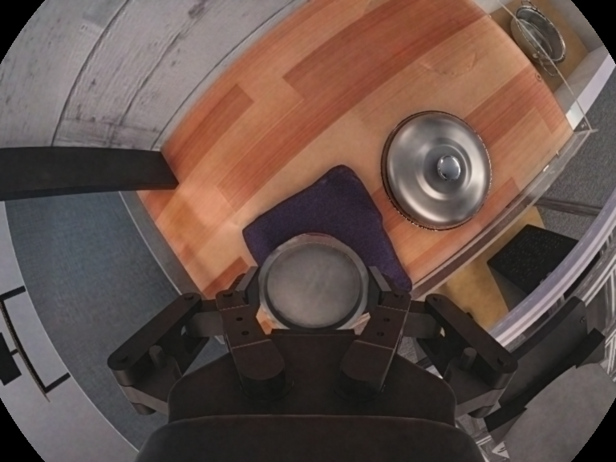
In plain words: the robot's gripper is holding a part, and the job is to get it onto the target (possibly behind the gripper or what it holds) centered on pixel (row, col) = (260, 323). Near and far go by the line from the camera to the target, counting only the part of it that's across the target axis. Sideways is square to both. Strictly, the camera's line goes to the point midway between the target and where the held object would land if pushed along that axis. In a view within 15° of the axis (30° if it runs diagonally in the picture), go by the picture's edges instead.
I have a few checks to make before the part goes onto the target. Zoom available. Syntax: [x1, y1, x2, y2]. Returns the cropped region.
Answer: [140, 120, 450, 430]
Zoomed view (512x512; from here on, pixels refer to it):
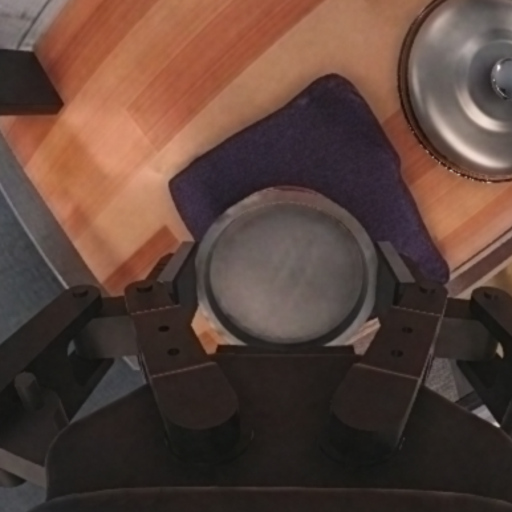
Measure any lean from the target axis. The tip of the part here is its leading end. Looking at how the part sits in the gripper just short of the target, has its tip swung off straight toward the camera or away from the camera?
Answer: Its tip has swung 7° away from the camera.
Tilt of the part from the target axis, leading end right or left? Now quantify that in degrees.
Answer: left, 8°
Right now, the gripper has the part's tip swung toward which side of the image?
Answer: Left
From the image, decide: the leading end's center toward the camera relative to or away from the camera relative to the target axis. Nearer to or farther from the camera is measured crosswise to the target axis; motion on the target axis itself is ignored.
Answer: away
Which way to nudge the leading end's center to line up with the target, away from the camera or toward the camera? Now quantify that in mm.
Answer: toward, 9.6 mm
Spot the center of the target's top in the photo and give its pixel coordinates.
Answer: [302, 231]
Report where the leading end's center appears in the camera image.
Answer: [286, 256]
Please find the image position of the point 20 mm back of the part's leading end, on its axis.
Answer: [286, 272]
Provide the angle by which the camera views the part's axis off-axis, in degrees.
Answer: 19°
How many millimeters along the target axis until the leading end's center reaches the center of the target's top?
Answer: 9.9 mm
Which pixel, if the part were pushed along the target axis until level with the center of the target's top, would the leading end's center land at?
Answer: [291, 248]
